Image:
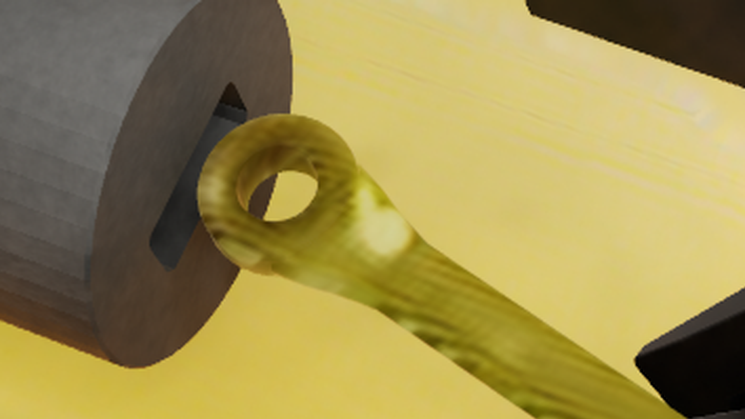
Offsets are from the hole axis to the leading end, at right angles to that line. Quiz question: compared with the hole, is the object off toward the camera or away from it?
Toward it
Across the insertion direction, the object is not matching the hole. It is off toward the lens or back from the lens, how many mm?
Toward the lens, 5.5 mm.
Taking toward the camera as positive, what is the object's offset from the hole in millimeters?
5.5 mm
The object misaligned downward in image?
No
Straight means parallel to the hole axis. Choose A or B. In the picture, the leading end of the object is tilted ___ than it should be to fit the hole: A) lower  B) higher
B
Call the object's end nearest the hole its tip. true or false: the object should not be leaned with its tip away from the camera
true
